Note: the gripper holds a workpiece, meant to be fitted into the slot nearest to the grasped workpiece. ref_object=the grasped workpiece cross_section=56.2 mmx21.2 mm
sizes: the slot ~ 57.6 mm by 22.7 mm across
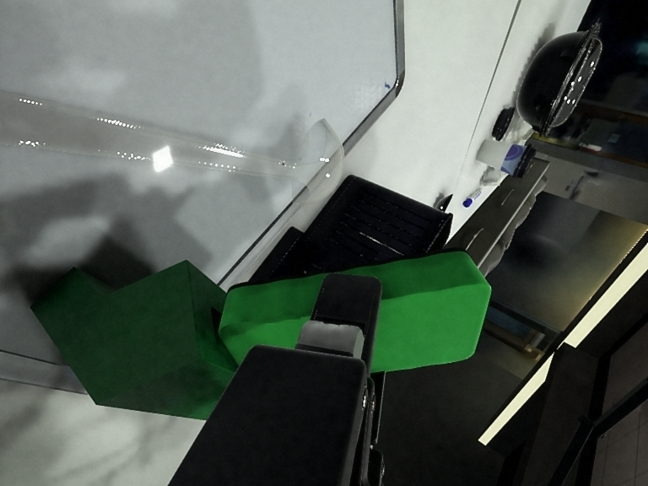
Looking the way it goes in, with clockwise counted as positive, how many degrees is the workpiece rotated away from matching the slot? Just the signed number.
+14.6
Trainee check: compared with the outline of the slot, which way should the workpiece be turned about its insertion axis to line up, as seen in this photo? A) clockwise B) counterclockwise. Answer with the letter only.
B
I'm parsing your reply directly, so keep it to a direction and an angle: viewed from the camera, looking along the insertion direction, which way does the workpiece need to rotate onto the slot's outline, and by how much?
counterclockwise 14.6°
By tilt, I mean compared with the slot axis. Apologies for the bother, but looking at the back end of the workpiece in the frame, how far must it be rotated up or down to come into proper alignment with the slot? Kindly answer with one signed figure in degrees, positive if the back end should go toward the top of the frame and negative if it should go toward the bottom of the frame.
+14.2°
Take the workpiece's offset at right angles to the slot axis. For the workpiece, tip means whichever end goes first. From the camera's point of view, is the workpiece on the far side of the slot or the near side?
The near side
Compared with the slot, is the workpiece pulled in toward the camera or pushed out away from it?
Pulled in
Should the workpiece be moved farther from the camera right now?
Yes
